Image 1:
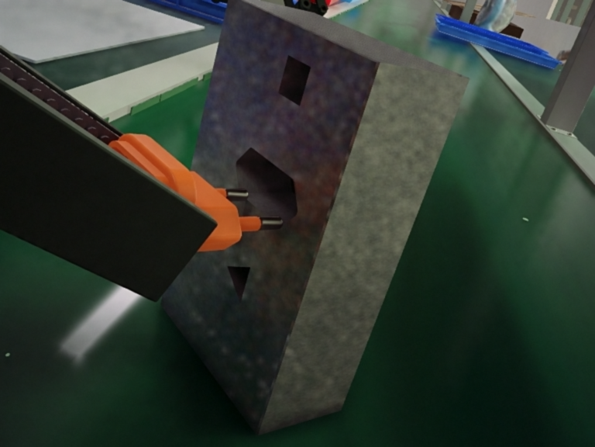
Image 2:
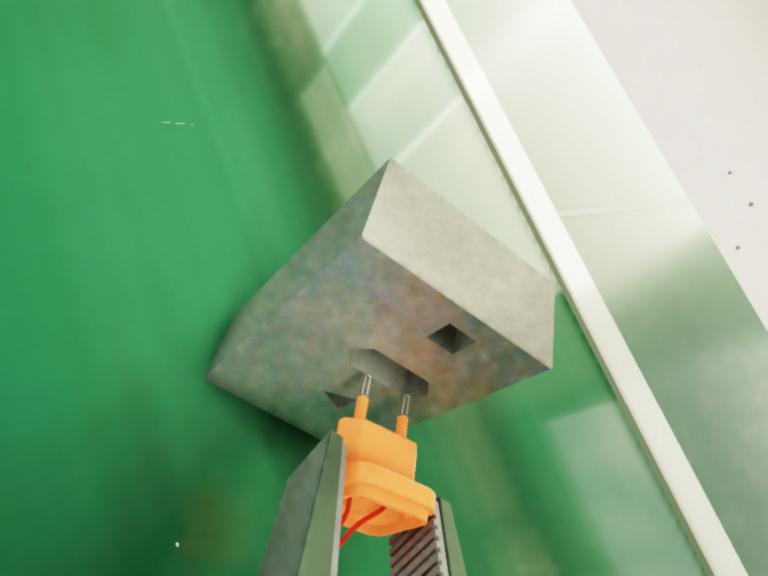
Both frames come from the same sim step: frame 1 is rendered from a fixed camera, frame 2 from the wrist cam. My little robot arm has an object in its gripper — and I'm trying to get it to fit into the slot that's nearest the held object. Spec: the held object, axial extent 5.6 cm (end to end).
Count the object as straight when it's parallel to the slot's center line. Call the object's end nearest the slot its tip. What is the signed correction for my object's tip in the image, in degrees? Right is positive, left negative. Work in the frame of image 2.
5°

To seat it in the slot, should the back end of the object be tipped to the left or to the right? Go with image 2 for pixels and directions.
left
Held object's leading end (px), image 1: [262, 208]
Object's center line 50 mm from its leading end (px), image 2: [365, 530]
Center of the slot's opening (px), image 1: [264, 186]
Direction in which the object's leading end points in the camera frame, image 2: [0.13, -0.75, 0.64]
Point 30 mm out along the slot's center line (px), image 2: [368, 452]
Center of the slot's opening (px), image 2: [389, 373]
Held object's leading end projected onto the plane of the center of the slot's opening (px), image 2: [387, 382]
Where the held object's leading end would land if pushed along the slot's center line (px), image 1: [266, 208]
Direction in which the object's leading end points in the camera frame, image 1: [0.72, -0.03, 0.69]
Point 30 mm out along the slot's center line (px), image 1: [174, 186]

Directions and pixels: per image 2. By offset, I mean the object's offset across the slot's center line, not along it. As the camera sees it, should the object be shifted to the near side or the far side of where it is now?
the near side
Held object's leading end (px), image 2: [386, 385]
